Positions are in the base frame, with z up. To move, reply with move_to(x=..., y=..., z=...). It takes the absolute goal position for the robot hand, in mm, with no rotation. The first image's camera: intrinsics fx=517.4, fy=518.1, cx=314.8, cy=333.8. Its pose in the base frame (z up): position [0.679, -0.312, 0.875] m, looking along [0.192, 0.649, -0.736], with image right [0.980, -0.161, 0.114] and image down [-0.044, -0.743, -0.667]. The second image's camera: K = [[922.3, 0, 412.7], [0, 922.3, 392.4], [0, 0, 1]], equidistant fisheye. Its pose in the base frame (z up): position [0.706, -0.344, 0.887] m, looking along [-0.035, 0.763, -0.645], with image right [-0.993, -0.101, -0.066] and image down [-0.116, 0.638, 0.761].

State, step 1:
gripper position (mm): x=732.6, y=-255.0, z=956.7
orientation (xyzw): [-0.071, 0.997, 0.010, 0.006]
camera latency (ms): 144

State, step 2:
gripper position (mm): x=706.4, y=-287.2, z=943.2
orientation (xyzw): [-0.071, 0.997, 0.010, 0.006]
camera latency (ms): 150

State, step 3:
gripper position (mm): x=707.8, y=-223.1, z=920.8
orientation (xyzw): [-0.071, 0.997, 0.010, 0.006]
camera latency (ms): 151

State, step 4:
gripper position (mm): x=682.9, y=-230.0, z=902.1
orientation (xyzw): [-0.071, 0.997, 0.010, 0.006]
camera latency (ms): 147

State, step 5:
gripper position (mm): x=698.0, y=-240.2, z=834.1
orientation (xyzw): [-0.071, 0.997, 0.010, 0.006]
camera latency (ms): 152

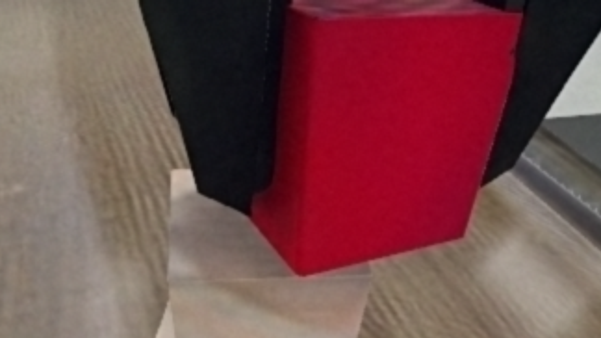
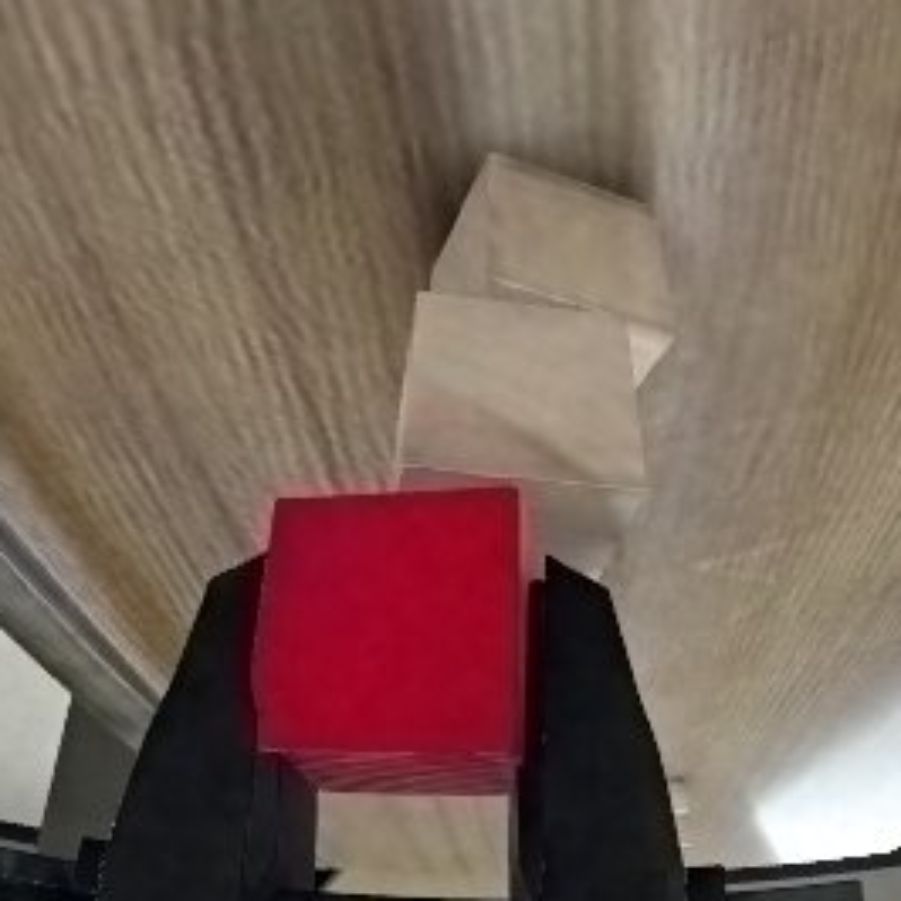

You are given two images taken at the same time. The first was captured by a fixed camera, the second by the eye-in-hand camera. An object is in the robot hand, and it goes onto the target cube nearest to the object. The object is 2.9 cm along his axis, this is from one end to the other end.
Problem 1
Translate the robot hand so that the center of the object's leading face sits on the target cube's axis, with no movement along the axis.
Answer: move_to(x=686.6, y=-237.7, z=834.1)
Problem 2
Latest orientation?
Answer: [-0.071, 0.997, 0.010, 0.006]
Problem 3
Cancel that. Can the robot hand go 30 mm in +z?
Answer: move_to(x=698.0, y=-240.2, z=864.1)
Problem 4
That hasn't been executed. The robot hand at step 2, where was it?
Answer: x=706.4, y=-287.2, z=943.2
